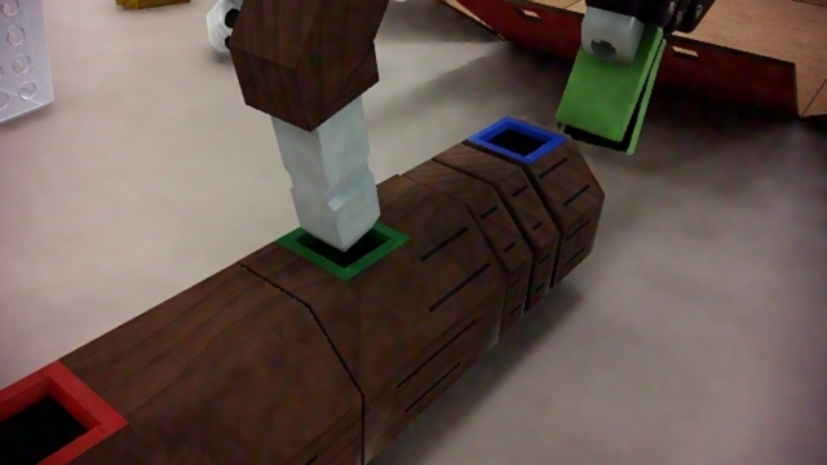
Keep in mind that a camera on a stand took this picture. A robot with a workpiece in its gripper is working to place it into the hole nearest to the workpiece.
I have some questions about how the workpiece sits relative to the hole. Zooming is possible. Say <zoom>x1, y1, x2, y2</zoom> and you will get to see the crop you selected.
<zoom>200, 20, 520, 340</zoom>
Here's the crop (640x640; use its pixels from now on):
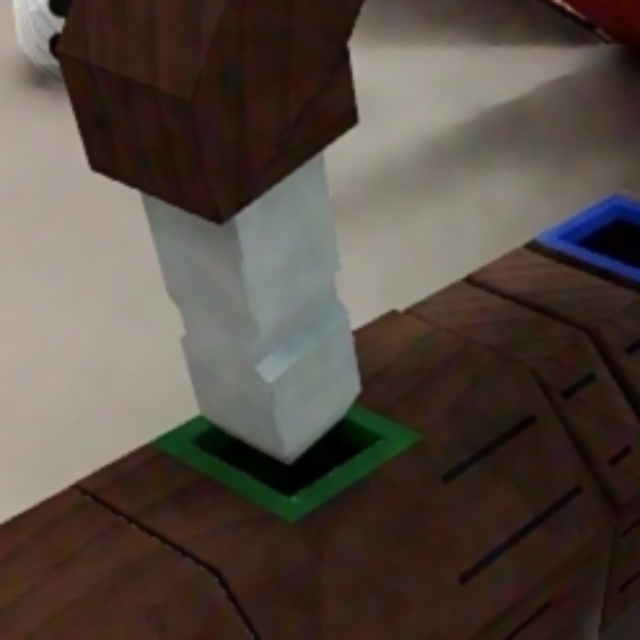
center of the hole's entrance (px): [287, 439]
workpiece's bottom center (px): [286, 425]
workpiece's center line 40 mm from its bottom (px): [213, 87]
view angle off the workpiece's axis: 47 degrees
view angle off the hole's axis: 56 degrees
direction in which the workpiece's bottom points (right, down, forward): [0.09, 0.72, 0.69]
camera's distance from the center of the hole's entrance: 15.8 cm
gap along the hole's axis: 5.1 mm
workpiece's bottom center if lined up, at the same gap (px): [286, 399]
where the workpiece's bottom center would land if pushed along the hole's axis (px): [286, 465]

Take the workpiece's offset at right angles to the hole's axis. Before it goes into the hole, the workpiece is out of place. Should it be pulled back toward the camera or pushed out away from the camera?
Pushed out

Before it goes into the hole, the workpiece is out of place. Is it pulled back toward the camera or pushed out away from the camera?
Pulled back

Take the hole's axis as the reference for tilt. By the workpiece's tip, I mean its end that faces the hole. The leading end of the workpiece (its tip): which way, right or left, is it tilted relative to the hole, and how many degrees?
Right, 9°

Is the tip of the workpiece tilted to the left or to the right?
The tip is tilted to the right.

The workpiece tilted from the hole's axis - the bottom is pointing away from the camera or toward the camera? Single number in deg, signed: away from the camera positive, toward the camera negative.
10

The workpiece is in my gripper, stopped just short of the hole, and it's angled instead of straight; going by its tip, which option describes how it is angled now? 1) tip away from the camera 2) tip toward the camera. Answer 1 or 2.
1
